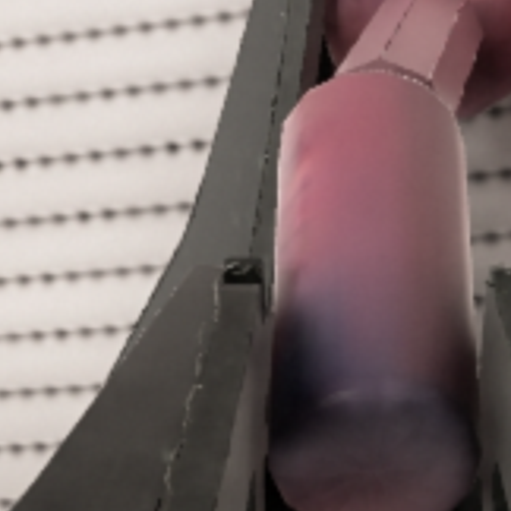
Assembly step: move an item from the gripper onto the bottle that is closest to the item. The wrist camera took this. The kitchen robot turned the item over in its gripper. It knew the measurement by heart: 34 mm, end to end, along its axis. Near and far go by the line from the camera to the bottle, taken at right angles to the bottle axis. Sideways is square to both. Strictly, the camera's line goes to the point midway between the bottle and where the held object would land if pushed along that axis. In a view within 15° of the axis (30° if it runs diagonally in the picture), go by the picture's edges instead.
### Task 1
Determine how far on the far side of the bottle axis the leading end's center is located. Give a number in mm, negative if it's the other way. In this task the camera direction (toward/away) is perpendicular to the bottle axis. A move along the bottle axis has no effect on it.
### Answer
0

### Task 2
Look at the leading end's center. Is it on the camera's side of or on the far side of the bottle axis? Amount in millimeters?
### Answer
0 mm

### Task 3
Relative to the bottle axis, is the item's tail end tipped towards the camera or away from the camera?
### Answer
Away

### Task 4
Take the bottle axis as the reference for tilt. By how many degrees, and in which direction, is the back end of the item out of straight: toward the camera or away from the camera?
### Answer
13°, away from the camera

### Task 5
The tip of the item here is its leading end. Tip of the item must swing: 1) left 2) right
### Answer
2

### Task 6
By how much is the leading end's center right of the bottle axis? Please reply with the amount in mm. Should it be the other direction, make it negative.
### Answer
0

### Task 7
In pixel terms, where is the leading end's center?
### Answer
(371, 142)

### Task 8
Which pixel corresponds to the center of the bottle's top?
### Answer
(382, 124)

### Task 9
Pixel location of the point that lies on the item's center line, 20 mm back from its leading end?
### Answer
(373, 314)

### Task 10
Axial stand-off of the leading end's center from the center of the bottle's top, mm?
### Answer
5 mm

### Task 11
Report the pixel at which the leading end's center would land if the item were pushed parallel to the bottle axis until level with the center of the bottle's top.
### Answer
(381, 121)
